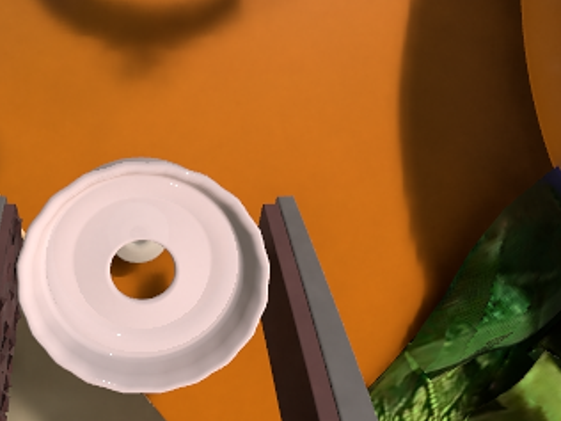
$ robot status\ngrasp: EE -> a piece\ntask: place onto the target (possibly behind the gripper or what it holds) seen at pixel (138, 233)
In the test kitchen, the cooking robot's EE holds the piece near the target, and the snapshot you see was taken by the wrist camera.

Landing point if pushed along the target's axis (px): (138, 222)
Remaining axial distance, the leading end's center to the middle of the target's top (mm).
Can't tell exactly from nearly end-on: probably 25 to 42 mm. A look from the side would settle it.
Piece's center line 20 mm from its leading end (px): (143, 281)
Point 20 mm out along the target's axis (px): (139, 253)
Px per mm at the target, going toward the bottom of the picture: 3.6
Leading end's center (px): (140, 249)
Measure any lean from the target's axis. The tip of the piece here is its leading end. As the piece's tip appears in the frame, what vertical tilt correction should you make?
Tip tilted down
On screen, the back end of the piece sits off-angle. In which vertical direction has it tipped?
Down
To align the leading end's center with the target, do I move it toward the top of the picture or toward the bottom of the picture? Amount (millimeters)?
Down, 3 mm
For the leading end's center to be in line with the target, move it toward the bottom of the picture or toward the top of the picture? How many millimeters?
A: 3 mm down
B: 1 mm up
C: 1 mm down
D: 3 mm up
A
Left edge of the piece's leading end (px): (47, 248)
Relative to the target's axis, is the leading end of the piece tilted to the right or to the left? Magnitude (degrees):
Left, 0.2°
